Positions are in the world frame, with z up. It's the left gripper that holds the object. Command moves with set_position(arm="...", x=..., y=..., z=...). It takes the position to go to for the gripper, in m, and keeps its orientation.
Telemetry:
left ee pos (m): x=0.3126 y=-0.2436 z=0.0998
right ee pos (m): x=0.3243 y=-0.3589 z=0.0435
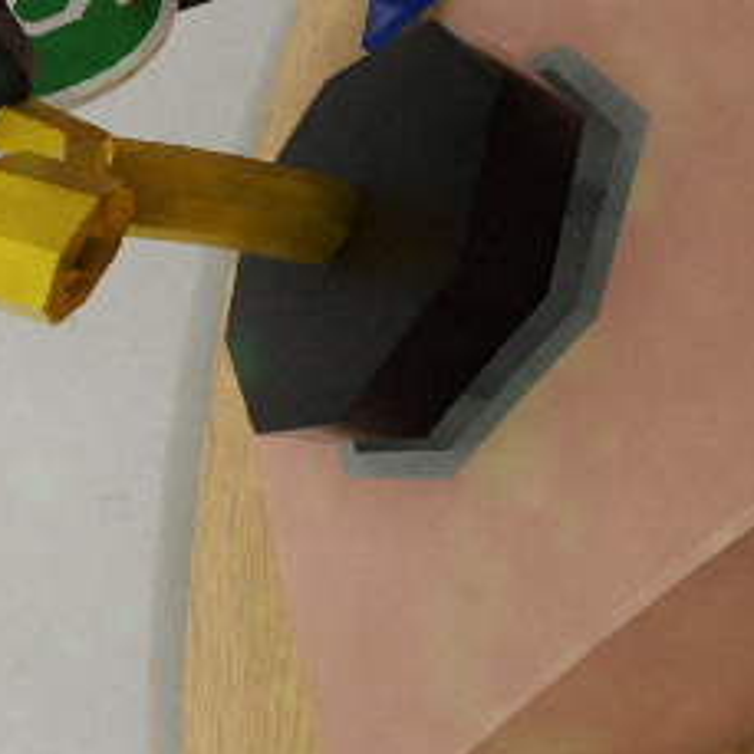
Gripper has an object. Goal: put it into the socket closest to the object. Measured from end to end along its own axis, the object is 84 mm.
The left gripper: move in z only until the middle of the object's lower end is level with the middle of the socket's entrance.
set_position(arm="left", x=0.3126, y=-0.2436, z=0.0963)
